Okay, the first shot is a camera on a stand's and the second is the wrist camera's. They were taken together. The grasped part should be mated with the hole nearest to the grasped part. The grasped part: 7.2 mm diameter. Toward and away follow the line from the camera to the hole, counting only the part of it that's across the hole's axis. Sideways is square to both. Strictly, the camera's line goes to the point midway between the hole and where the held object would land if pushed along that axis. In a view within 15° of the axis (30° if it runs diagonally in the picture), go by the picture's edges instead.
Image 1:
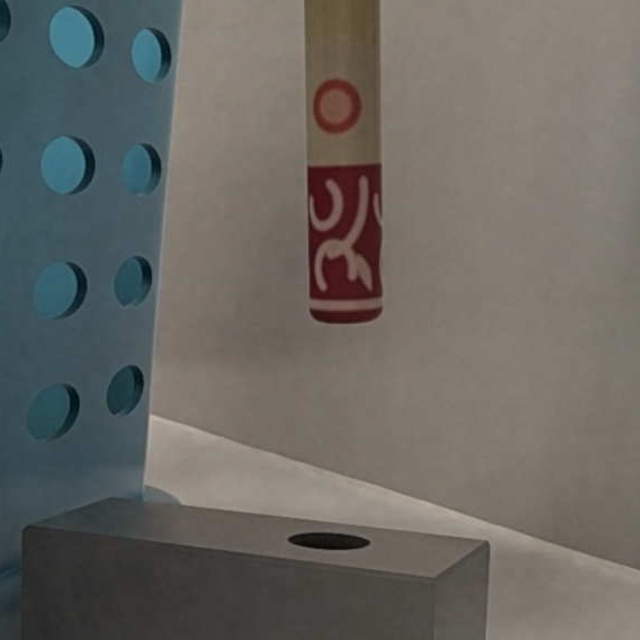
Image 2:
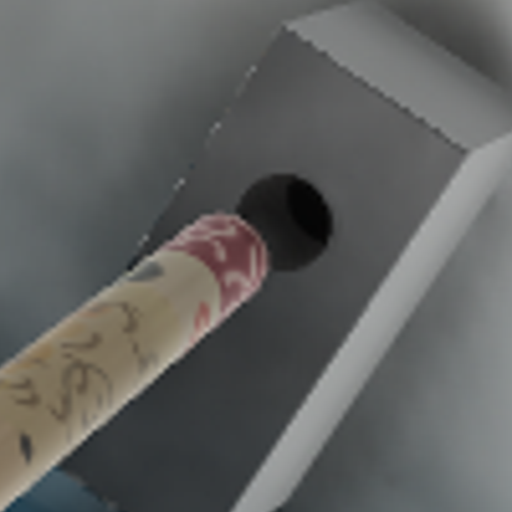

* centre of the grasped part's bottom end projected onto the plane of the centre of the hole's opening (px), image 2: [303, 217]
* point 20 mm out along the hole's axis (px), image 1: [336, 348]
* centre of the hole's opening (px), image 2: [283, 222]
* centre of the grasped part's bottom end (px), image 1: [346, 321]

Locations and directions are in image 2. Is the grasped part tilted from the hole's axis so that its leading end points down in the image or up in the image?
up

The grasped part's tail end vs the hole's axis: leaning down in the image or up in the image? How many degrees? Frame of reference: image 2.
down, 4°
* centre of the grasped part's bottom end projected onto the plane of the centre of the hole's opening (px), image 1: [337, 544]
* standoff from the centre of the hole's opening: 22.9 mm
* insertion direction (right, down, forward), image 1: [-0.02, 0.99, 0.14]
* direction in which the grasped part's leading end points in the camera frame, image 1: [0.04, 0.98, 0.18]
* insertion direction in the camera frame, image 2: [0.41, -0.08, 0.91]
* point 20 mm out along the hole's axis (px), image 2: [215, 255]
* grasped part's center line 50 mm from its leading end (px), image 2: [39, 406]
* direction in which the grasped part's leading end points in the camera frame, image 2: [0.38, -0.14, 0.92]
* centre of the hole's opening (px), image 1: [328, 541]
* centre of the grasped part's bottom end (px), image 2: [226, 255]

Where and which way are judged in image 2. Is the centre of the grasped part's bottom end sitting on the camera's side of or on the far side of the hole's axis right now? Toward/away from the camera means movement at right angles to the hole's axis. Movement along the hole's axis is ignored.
camera's side

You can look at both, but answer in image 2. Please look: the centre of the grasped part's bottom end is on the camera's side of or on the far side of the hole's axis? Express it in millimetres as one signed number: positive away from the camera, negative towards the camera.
-1.9
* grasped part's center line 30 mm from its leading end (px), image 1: [342, 13]
